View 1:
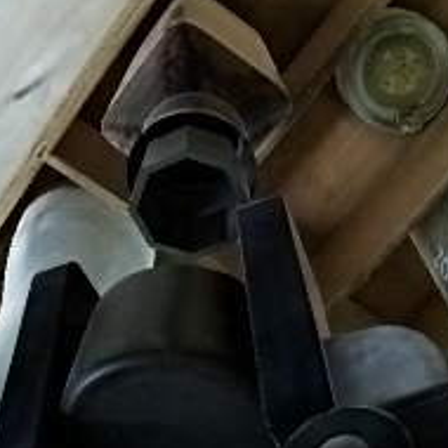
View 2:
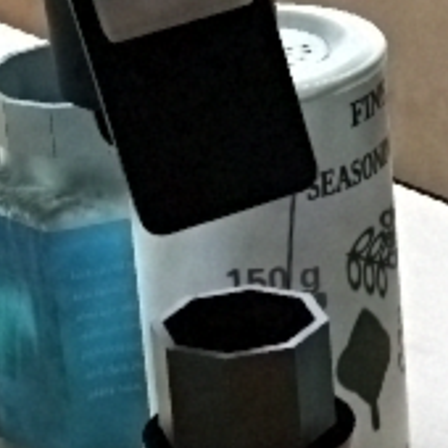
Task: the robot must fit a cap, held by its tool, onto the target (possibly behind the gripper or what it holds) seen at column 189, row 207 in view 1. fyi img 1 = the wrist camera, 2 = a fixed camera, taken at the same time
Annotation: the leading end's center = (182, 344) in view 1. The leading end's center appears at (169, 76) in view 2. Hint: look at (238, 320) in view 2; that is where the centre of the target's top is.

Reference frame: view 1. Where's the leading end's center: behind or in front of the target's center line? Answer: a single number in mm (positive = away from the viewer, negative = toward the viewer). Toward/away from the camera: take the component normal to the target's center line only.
+5.9
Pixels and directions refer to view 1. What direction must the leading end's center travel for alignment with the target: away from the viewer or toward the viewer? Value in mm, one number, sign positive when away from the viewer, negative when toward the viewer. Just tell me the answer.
-5.9
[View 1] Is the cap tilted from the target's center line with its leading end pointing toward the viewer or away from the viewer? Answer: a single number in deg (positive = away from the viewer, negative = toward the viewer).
-1
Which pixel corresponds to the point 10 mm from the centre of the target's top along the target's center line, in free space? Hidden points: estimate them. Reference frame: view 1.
(187, 233)
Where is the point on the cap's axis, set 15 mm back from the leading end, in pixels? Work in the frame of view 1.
(174, 420)
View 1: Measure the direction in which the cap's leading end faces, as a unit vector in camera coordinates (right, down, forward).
[0.11, -0.35, 0.93]
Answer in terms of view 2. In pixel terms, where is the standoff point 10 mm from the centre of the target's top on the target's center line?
(232, 246)
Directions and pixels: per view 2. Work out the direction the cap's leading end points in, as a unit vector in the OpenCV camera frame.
[0.06, 0.93, 0.37]
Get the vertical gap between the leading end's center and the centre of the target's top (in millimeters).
32.2 mm
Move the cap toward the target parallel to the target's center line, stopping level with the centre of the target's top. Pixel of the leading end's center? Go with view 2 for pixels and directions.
(191, 320)
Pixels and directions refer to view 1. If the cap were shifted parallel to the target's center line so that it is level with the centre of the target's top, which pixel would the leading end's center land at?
(189, 236)
